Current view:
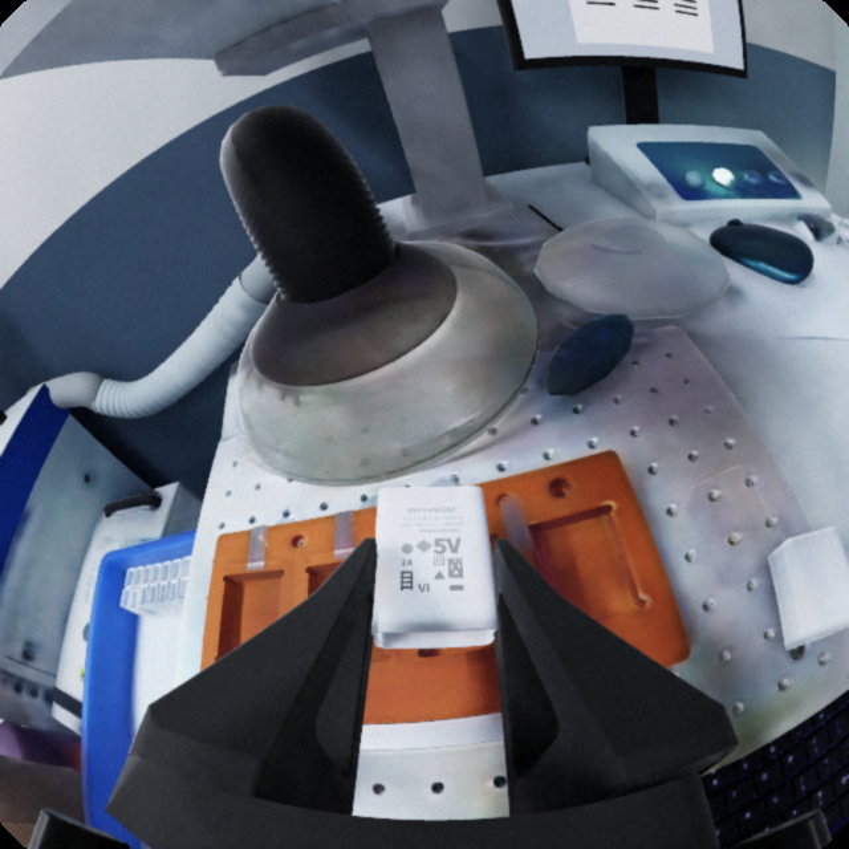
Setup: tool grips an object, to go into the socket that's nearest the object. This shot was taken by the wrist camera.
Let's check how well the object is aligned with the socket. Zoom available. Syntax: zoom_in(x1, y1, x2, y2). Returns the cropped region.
zoom_in(340, 470, 580, 710)
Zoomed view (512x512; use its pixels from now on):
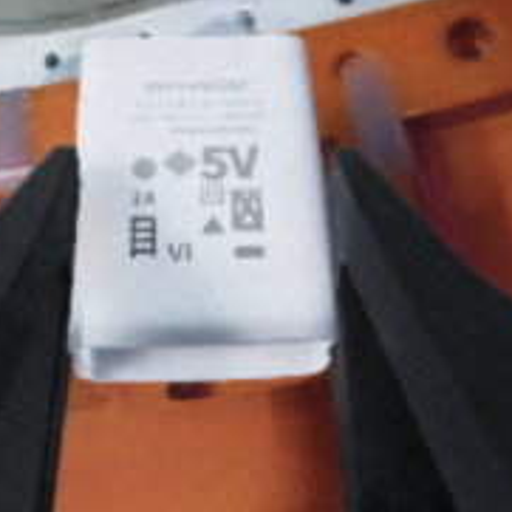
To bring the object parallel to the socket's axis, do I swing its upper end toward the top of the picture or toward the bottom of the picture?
Down
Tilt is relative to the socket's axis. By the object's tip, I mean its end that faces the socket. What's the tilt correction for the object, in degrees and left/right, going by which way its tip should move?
15° right
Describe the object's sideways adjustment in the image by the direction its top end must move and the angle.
Left, 15°
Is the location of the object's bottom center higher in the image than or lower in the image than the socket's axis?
Lower
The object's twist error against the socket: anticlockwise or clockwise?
The twist error is clockwise.
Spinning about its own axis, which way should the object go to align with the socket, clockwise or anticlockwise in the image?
It should go anticlockwise.
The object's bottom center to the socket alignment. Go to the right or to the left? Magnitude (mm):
Right, 4 mm
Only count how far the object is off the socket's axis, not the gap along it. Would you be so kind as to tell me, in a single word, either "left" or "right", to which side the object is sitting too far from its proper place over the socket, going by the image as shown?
left
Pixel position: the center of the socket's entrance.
[256, 266]
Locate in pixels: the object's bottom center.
[196, 236]
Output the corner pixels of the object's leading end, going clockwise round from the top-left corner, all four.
[93, 109], [289, 105], [315, 374], [86, 380]
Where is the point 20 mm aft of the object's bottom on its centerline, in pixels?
[199, 185]
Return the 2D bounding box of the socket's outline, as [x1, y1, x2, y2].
[147, 133, 382, 403]
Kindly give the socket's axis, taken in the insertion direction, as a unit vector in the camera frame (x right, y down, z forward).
[0.25, 0.63, 0.74]
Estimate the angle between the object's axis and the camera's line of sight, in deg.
20°
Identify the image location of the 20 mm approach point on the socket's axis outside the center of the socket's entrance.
[235, 235]
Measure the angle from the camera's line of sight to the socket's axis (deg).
18°
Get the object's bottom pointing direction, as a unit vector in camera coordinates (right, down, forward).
[0.00, 0.68, 0.74]
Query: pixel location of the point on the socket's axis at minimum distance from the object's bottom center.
[222, 215]
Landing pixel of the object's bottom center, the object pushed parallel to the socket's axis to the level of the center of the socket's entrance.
[235, 284]
